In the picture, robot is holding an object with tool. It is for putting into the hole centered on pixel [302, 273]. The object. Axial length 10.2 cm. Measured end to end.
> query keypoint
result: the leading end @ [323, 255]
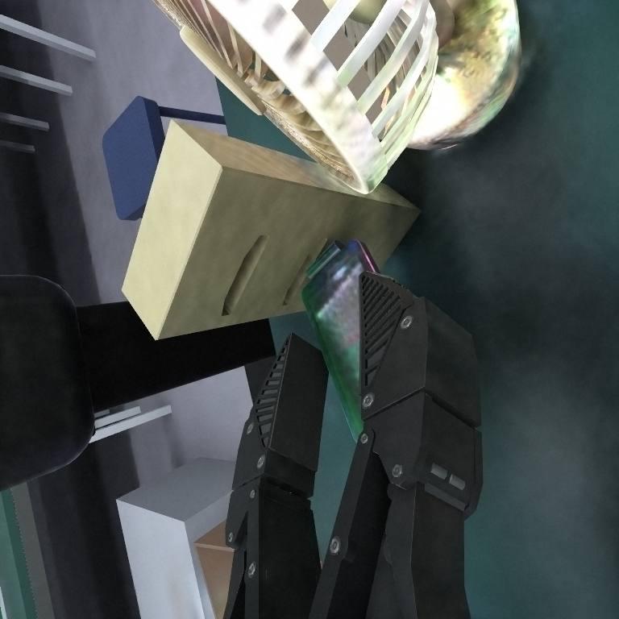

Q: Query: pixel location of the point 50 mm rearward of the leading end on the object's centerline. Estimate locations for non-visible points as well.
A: [354, 327]

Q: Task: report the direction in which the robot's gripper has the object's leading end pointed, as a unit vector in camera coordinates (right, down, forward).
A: [-0.30, -0.80, 0.52]

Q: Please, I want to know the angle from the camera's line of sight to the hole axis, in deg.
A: 62°

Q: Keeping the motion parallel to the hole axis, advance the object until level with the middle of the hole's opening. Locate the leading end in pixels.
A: [316, 249]

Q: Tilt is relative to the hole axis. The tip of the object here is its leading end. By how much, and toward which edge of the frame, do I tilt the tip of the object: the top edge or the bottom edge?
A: 19° toward the bottom edge

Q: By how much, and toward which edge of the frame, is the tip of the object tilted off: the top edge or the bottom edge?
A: 19° toward the top edge

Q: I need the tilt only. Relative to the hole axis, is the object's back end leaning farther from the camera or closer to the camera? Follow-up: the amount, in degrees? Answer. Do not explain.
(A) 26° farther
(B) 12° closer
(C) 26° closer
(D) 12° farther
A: B

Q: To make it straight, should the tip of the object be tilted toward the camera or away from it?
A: The tip should be tilted 12° toward the camera.

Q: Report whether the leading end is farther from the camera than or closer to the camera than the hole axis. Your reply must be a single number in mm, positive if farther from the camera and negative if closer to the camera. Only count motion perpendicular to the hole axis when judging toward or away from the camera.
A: -7.9

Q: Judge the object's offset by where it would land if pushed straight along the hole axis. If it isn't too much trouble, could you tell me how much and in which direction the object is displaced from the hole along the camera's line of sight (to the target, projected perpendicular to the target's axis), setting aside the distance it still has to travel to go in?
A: 7.9 mm toward the camera
